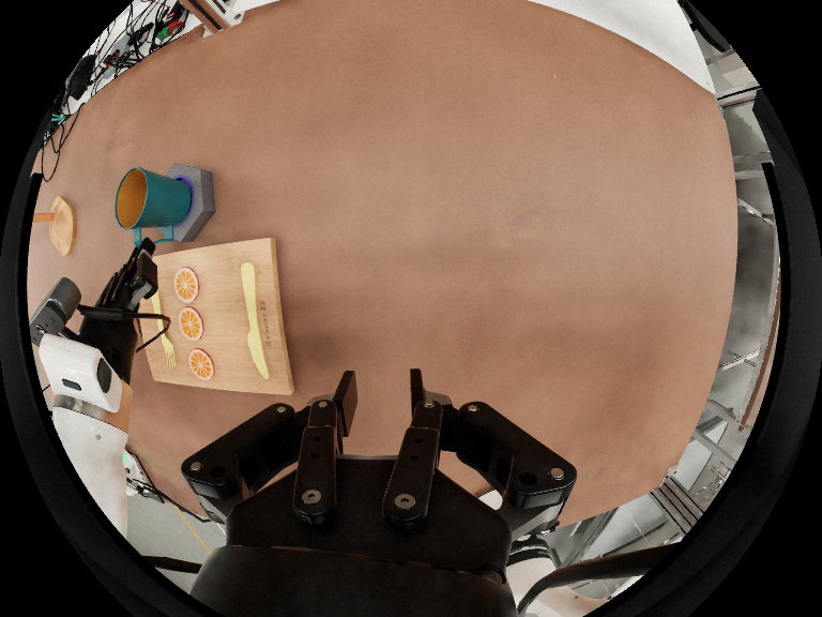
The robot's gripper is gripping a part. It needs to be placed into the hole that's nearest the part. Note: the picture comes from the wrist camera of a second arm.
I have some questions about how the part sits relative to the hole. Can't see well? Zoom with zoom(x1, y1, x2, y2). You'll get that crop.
zoom(110, 150, 220, 260)
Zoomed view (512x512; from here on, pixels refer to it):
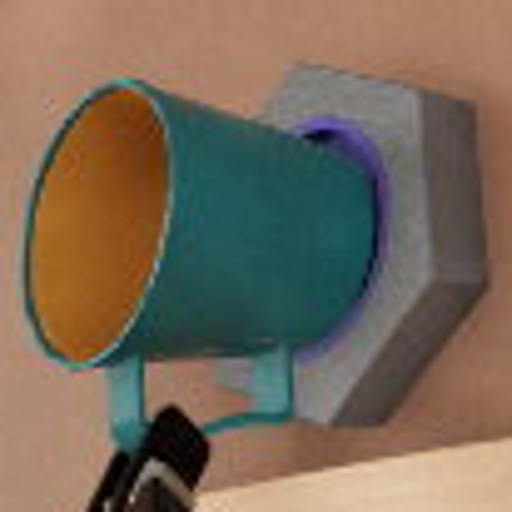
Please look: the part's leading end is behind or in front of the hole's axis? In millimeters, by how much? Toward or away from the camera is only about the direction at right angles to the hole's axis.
Hard to tell from this view: probably between 13.0 mm in front and 1.0 mm in front. I'd look again from closer, or from another side.
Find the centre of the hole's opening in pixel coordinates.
(304, 239)
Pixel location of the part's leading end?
(305, 250)
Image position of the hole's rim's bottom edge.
(286, 350)
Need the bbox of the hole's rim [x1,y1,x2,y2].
[236, 129, 380, 350]
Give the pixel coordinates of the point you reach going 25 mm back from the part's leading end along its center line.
(256, 243)
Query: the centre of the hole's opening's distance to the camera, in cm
50.1 cm
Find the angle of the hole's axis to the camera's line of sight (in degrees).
45.9
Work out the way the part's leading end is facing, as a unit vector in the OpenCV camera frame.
[-0.03, -0.20, 0.98]
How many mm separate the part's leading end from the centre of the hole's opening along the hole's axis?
Can't tell exactly from this far: about 0 to 36 mm. A closer look would help.
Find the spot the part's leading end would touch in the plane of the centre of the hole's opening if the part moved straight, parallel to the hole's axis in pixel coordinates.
(311, 251)
